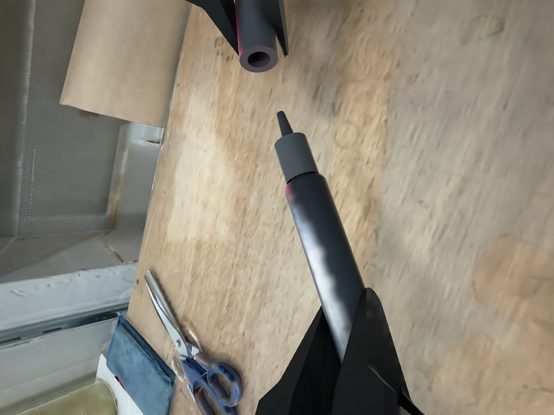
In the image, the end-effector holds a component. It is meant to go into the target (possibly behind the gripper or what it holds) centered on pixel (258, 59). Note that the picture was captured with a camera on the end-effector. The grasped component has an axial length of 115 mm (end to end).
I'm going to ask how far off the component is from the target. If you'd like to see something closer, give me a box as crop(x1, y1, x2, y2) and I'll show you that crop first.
crop(140, 0, 340, 200)
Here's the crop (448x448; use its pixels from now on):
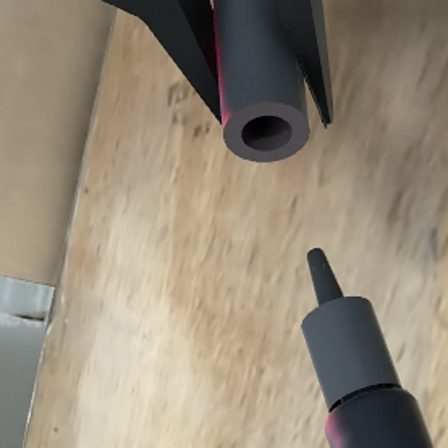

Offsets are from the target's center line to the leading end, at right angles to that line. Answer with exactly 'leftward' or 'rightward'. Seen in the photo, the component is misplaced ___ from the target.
rightward

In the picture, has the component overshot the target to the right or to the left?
It has overshot to the right.

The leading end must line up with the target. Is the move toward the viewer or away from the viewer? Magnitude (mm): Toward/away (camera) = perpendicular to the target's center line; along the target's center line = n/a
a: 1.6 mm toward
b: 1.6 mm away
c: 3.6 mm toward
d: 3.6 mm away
d

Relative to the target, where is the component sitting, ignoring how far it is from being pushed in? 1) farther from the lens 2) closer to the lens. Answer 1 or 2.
2

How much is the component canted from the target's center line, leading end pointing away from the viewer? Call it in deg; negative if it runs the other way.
1

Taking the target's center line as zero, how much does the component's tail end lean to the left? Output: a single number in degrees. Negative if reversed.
-11

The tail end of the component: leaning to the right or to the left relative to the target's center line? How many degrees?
11° right
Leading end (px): (314, 252)
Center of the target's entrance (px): (266, 133)
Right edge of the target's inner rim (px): (292, 130)
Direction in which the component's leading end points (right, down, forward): [-0.28, -0.91, 0.31]
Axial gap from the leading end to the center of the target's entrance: 26.8 mm
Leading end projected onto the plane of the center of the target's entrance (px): (299, 115)
